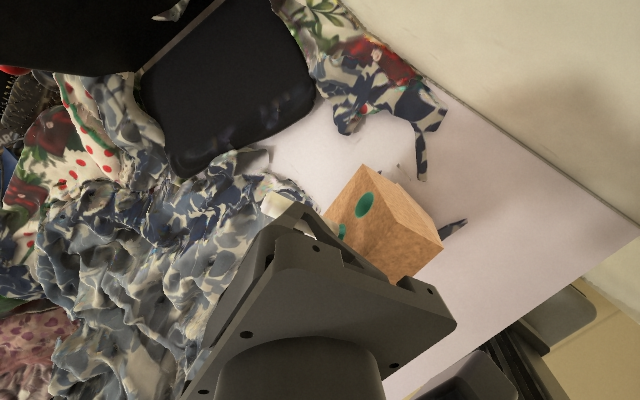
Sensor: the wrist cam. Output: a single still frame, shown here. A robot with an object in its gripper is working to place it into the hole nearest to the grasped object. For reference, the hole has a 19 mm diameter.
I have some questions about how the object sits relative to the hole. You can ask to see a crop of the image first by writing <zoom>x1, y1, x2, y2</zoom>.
<zoom>250, 170, 370, 290</zoom>
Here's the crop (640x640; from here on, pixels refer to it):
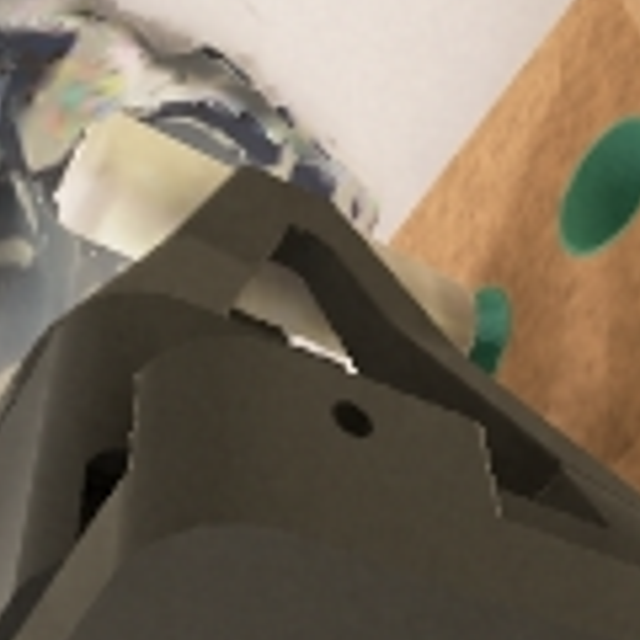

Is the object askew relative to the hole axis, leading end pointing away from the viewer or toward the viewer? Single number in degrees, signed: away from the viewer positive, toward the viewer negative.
-4

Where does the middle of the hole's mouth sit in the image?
(466, 353)

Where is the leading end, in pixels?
(455, 344)

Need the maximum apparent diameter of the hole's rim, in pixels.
135 px

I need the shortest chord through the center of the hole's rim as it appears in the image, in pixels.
61 px

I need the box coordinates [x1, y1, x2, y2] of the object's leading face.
[428, 297, 484, 393]

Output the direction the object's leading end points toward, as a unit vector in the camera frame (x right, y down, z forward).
[0.86, 0.44, 0.26]

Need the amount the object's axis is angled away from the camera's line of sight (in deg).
68 deg

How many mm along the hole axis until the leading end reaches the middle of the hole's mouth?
3.2 mm

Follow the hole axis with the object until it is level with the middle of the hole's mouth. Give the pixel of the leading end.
(474, 353)
